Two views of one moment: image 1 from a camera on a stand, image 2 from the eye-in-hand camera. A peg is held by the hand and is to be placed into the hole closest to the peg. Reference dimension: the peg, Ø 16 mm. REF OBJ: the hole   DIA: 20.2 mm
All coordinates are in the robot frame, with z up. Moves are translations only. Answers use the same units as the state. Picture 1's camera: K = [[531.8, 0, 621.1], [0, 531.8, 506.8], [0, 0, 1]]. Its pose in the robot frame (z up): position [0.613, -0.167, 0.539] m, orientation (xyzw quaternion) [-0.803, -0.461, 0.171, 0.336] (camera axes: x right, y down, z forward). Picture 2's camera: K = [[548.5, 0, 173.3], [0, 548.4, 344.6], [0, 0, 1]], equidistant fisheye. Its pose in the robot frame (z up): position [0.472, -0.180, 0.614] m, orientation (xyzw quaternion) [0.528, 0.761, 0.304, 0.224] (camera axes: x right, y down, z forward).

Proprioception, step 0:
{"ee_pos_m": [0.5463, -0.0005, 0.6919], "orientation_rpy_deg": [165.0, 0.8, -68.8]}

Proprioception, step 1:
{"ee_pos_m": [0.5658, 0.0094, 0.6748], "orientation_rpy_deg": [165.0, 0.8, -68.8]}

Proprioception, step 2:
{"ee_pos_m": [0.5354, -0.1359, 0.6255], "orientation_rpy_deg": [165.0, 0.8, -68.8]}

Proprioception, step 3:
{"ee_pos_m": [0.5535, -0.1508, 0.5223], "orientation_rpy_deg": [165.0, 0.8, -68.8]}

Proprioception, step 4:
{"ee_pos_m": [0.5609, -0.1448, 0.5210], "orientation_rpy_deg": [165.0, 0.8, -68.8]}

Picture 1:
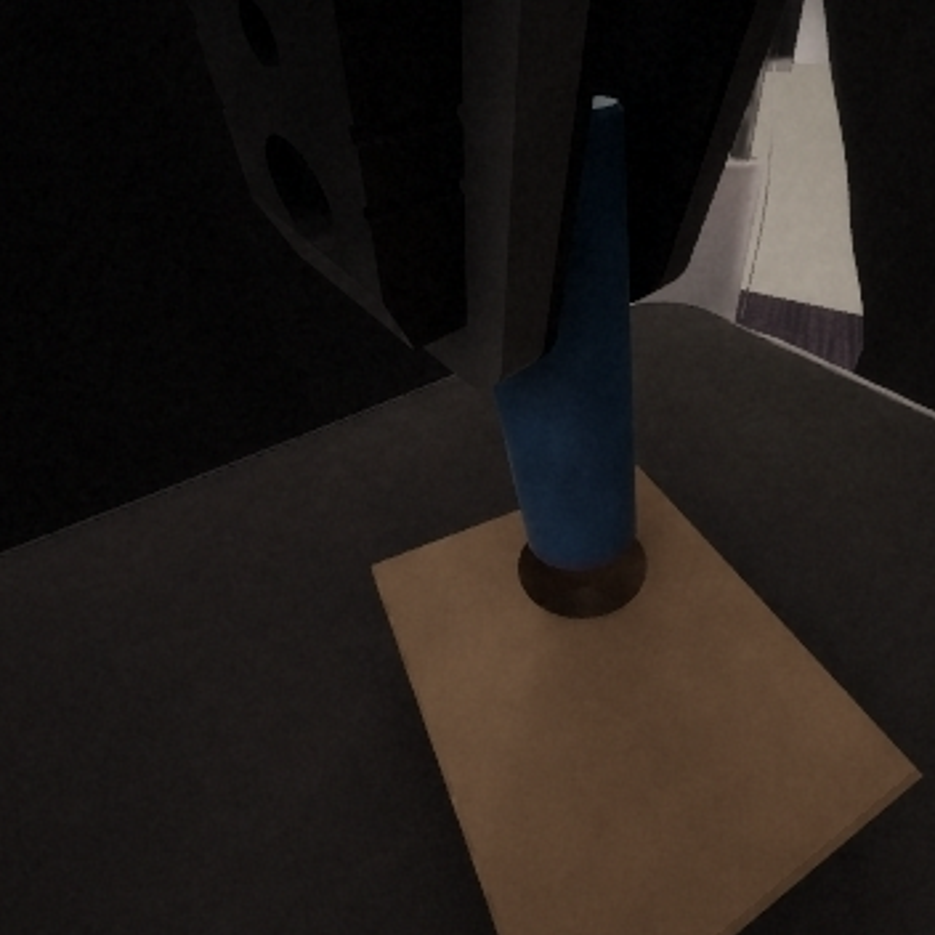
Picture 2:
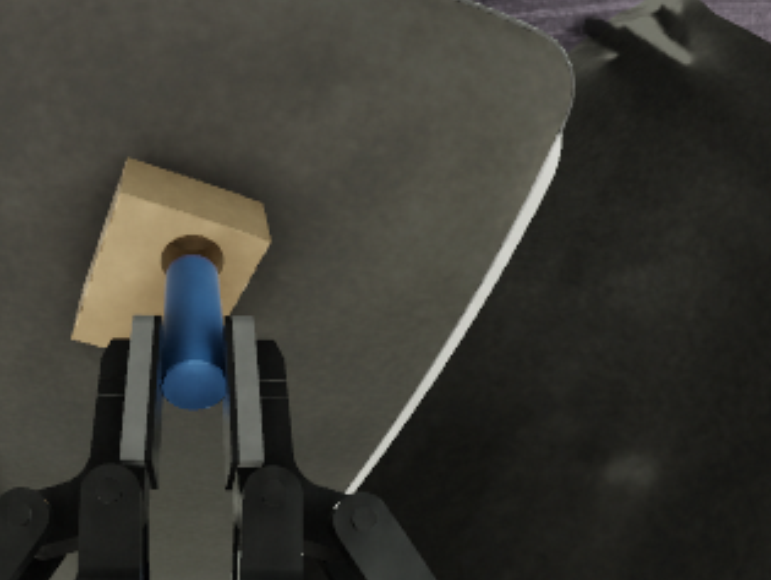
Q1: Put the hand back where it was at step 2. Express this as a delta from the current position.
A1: [-0.0255, 0.0089, 0.1045]
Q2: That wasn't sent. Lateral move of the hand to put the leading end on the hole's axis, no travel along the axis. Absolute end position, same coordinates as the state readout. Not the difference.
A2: [0.5608, -0.1447, 0.5210]
